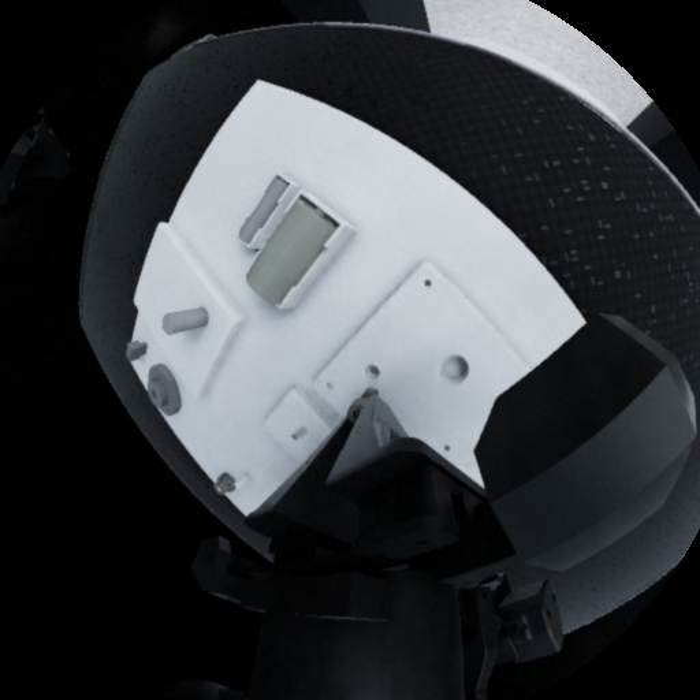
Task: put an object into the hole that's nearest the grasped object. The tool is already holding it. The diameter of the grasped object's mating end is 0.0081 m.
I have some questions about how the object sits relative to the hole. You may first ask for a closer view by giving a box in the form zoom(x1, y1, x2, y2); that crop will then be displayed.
zoom(310, 320, 450, 460)
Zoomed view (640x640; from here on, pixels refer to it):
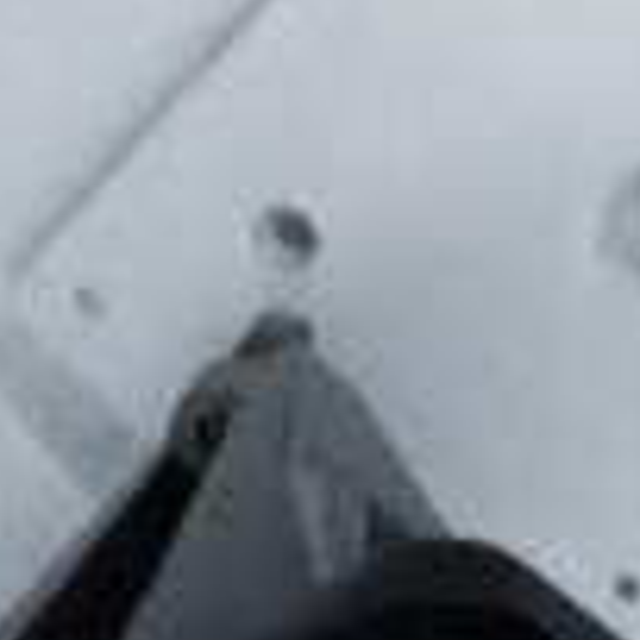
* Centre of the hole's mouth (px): (283, 240)
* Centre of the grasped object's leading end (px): (282, 334)

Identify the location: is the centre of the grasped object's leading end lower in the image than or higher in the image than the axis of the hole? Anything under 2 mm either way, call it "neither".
Lower

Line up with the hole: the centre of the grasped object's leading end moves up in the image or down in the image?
Up
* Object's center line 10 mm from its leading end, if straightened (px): (258, 365)
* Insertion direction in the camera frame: [0.35, -0.23, 0.91]

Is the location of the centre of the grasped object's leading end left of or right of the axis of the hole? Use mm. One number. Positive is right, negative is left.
2.8

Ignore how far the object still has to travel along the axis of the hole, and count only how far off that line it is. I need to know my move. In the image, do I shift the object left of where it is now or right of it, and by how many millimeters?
Left of it, 2.8 mm
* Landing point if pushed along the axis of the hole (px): (301, 308)
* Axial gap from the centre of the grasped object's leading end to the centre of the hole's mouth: 9.5 mm
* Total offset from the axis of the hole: 9.8 mm
